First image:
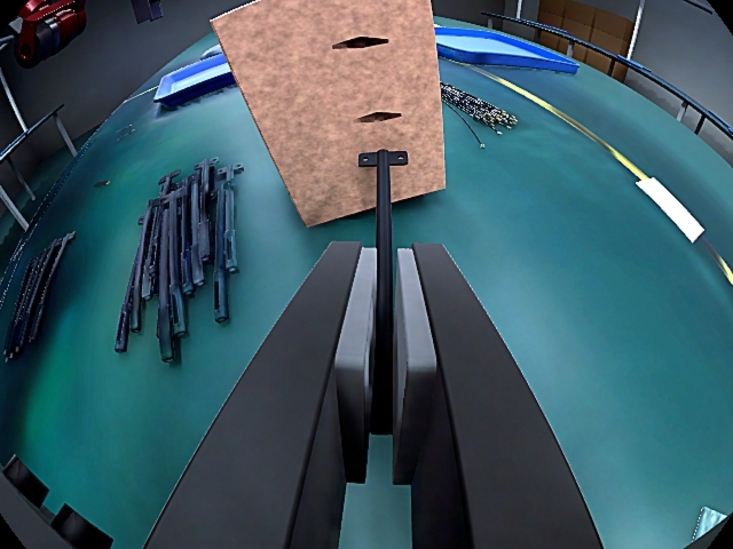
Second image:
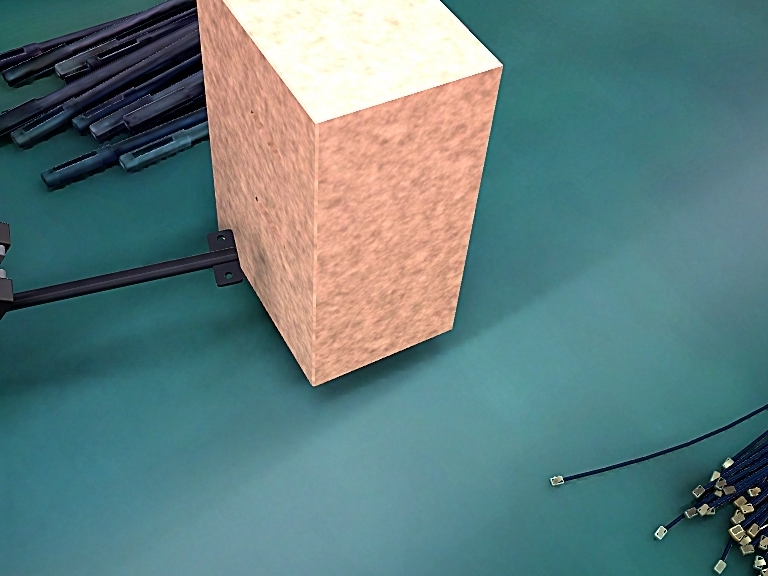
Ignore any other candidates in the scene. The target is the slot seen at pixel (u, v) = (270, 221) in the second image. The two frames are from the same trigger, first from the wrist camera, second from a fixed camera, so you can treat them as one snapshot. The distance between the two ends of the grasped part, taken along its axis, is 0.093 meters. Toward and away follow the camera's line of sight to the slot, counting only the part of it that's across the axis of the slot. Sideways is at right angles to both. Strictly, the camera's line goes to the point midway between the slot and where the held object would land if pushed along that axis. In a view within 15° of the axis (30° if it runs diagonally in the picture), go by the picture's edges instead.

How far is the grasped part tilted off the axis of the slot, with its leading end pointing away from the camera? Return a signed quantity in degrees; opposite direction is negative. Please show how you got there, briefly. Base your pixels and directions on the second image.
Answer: If it were straight, the grasped part would be seen about 76° from end-on
It's seen about 90° from end-on
Its rear end leans 90 - 76 = 14° farther from the camera, so its leading end points closer to the camera
=> -14
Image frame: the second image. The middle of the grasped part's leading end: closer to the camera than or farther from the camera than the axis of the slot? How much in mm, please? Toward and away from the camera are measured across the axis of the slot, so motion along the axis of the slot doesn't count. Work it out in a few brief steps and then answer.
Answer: The second image: leading end at [237, 254], slot at [270, 221]
The first image: leading end at [382, 152], slot at [377, 117]
Let g be the gap along the axis, d the offset away from the second image's camera, and s the offset downward in the second image
s ≈ 5.5 mm
In the second image it looks 11.4 mm out along the axis: 0.96 g + 0.27 d = 11.4
In the first image it looks -5.1 mm across the axis (right is positive): -0.86 d + 0.52 s = -5.1
Solving: g = 9.3 mm, d = 9.3 mm
=> 9.3 mm farther
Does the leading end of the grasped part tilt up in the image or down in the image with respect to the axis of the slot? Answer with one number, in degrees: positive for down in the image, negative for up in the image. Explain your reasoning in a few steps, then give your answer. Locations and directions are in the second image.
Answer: Leading end at [237, 254]
50 mm back along its center line: [54, 293]
If it were straight, that would be at [59, 317]
The difference has a component of 24.2 px up in the image
At about 3.8 px/mm, that's 24.2 / 3.8 = 6.4 mm
Its rear end leans asin(6.4 / 50) = 7° that way, so its leading end points down in the image
=> +7
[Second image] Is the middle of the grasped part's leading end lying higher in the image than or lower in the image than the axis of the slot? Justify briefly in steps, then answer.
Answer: Leading end at [237, 254], slot at [270, 221]
Gap along the axis ≈ 9.2 mm
Pushed straight in, it lands at [268, 243]
Its miss has a component of 19.9 px down in the image
Scale that way ≈ 3.65 px/mm
Offset = 19.9 / 3.65 = 5.5 mm
=> Lower
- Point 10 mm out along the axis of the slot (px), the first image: [383, 127]
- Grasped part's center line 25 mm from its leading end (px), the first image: [383, 199]
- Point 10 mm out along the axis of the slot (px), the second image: [236, 233]
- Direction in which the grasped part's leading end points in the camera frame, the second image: [0.97, -0.22, 0.13]
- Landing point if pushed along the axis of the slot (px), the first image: [377, 141]
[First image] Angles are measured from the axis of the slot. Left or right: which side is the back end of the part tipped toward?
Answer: Left
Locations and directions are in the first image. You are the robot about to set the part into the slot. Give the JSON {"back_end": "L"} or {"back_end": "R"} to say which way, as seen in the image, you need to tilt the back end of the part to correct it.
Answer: {"back_end": "R"}
